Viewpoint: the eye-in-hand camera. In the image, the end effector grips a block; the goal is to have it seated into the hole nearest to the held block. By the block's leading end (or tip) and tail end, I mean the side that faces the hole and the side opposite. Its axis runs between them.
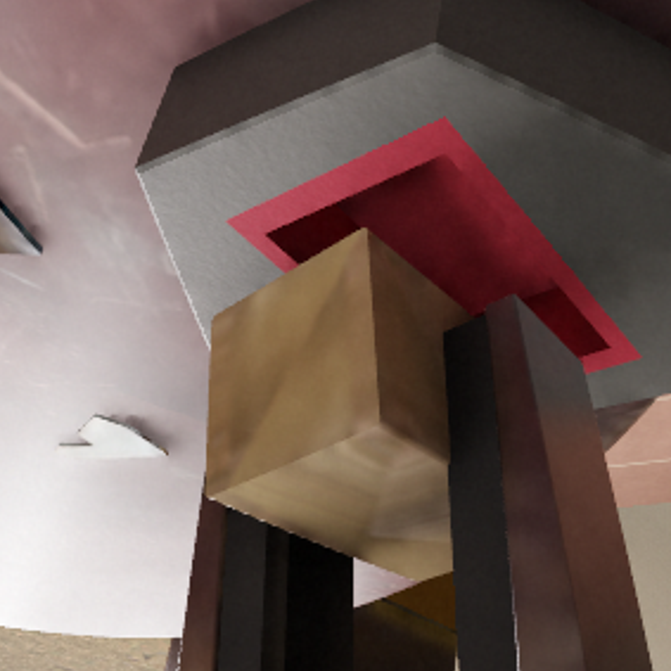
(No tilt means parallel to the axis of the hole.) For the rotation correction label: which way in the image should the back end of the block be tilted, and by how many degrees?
Left, 11.4°
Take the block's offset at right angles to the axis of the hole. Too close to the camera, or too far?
Too close.
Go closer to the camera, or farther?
Farther.
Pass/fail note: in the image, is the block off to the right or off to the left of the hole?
Off to the left
